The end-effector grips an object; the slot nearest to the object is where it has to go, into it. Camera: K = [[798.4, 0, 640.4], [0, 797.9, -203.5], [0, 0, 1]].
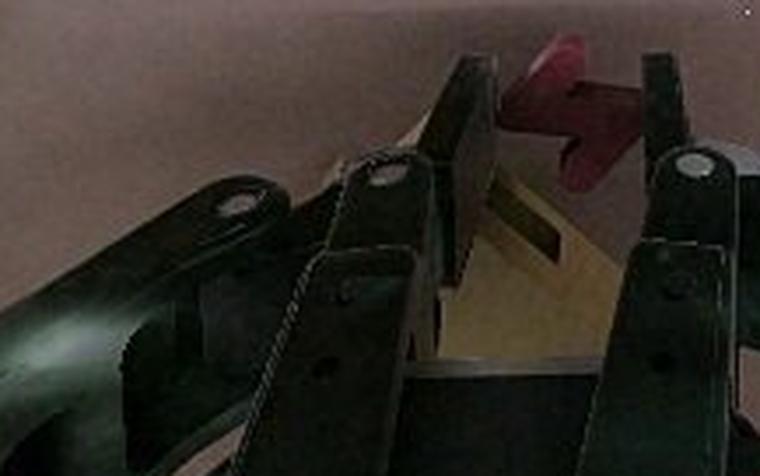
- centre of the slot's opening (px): [513, 210]
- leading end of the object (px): [535, 151]
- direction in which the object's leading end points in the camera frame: [-0.68, 0.73, 0.05]
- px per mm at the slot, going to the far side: 2.8

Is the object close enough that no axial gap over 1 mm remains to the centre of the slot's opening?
no
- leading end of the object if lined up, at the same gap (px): [552, 173]

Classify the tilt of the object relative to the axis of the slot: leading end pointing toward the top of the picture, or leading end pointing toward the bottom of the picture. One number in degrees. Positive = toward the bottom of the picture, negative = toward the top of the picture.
2

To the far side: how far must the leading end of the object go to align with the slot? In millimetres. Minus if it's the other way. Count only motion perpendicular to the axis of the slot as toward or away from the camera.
-0.3

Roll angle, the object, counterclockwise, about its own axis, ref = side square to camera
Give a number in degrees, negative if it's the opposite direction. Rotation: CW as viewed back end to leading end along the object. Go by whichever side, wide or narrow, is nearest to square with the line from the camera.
15
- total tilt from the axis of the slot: 3 deg
